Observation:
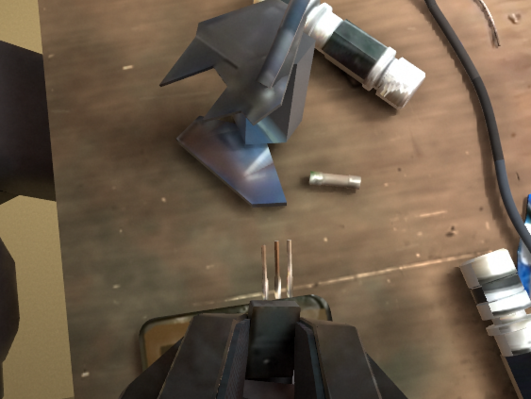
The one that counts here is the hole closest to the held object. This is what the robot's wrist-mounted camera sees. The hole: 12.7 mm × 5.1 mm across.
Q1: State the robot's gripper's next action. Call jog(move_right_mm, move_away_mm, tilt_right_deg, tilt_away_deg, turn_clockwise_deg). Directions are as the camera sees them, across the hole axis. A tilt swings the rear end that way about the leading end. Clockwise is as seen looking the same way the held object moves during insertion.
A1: jog(-0.2, -0.2, 0, 0, 15)
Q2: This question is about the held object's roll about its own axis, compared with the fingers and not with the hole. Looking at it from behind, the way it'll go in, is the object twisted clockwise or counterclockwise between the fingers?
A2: counterclockwise
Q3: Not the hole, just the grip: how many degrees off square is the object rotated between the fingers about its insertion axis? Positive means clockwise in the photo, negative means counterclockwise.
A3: -13°
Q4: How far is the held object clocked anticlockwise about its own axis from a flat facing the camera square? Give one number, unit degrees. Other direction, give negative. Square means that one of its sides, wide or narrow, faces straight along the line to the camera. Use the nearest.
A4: 14
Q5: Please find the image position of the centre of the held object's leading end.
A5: (266, 373)
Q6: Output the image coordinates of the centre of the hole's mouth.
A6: (265, 376)
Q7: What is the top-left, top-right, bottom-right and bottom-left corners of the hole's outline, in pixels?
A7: (239, 369), (292, 374), (292, 384), (237, 379)
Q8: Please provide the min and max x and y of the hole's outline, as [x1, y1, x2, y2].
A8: [237, 369, 292, 384]
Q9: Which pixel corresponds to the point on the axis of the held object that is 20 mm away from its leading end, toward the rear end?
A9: (273, 291)
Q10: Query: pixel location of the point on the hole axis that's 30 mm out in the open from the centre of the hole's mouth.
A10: (274, 250)
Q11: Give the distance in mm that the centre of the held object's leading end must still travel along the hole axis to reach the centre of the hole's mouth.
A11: 1 mm
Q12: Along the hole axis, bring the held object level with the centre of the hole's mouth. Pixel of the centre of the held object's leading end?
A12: (266, 376)
